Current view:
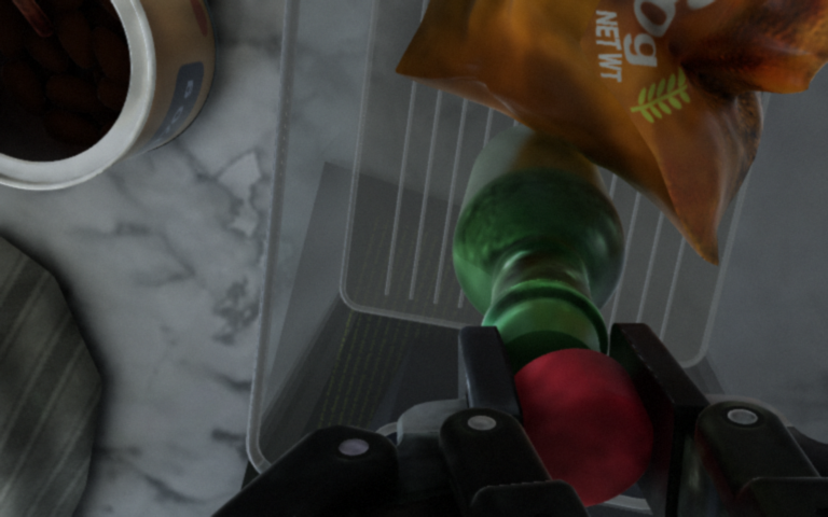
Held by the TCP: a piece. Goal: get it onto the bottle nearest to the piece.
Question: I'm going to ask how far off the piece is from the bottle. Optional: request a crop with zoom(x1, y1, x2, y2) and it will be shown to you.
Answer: zoom(420, 190, 730, 500)
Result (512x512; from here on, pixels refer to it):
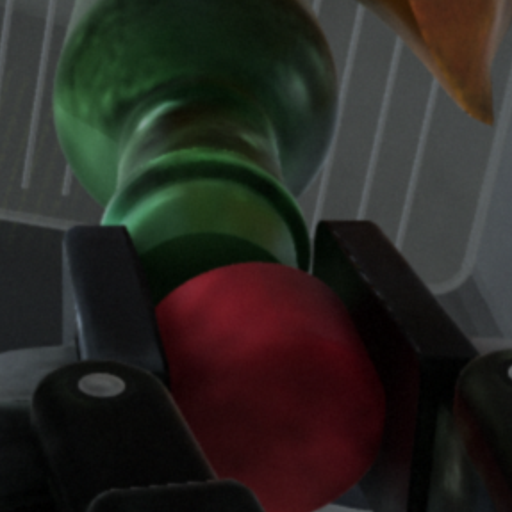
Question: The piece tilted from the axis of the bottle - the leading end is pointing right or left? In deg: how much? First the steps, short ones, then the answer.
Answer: Leading end at (242, 355)
10 mm back along its center line: (263, 414)
If it were straight, that would be at (247, 399)
The difference has a component of 15.4 px right
At about 10.07 px/mm, that's 15.4 / 10.07 = 1.5 mm
Its back end leans asin(1.5 / 10) = 9° that way, so its leading end points left
Answer: Left, 9 degrees
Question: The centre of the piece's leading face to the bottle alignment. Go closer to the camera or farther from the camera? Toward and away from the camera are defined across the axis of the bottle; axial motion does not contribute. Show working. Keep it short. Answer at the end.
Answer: Leading end at (242, 355), bottle at (207, 321)
Gap along the axis ≈ 4.7 mm
Pushed straight on, it lands at (240, 337)
Its miss has a component of 17.1 px farther from the camera
Scale that way ≈ 8.31 px/mm
Offset = 17.1 / 8.31 = 2.1 mm
Answer: Closer
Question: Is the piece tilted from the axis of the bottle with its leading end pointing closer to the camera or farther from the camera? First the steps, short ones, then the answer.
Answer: If it were straight, the piece would be seen about 26° from end-on
It's seen about 38° from end-on
Its back end leans 38 - 26 = 12° farther from the camera, so its leading end points closer to the camera
Answer: Closer
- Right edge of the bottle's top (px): (305, 315)
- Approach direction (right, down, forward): [0.12, -0.28, 0.95]
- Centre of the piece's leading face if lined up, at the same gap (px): (208, 340)
